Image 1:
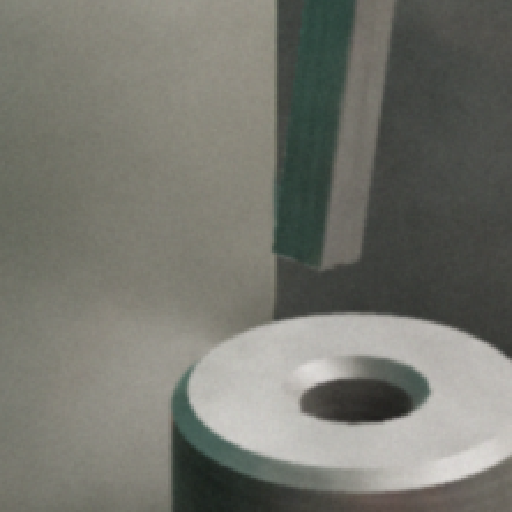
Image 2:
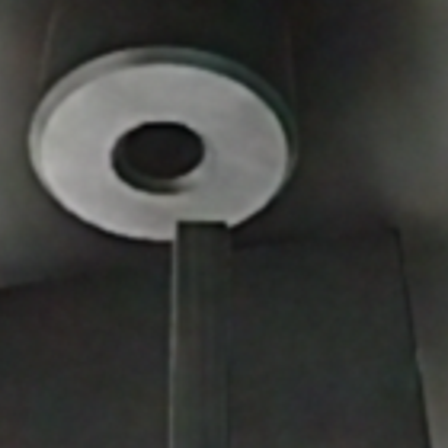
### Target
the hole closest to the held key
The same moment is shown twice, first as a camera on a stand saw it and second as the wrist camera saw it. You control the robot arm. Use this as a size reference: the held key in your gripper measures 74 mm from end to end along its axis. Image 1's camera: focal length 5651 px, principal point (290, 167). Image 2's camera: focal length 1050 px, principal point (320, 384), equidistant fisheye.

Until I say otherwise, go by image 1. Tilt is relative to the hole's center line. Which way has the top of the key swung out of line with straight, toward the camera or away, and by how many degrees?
Away from the camera, 9°
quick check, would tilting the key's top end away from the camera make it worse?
yes
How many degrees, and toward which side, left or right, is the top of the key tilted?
7 degrees, right
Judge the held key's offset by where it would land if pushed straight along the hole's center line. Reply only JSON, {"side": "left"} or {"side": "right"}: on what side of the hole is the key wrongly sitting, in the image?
{"side": "left"}
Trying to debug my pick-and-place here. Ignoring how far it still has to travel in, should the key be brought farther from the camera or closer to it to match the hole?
Closer
